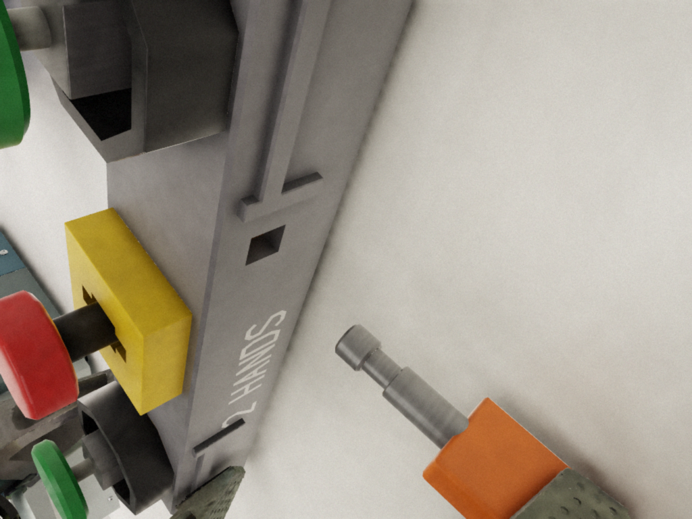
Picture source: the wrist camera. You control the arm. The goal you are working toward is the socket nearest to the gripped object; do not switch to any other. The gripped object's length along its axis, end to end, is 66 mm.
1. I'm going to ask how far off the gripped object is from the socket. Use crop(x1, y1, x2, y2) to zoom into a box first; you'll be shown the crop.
crop(160, 159, 520, 519)
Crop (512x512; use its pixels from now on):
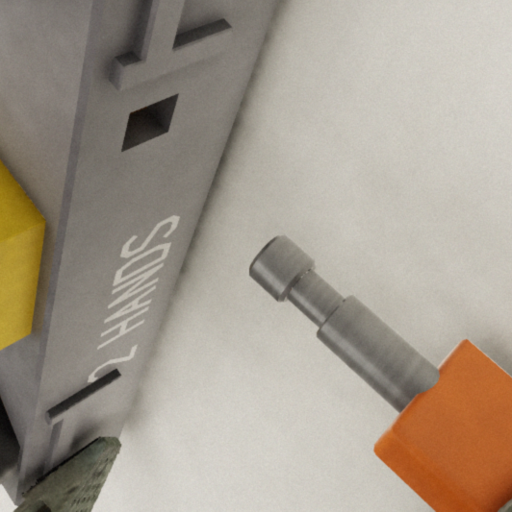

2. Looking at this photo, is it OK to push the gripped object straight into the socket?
No. Swing the gripped object's tail end 6.6° to the left and 4.2° toward the viewer, pivoting on its leading end. Then slide it straight in.
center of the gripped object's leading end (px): (265, 252)
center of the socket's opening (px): (149, 122)
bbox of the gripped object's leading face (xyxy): [246, 231, 283, 273]
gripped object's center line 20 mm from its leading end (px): (370, 347)
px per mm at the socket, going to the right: 6.4
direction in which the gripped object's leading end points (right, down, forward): [-0.73, -0.62, 0.29]
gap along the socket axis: 28.6 mm
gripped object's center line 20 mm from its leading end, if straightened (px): (358, 358)
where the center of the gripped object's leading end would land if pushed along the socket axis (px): (150, 121)
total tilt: 7.8°
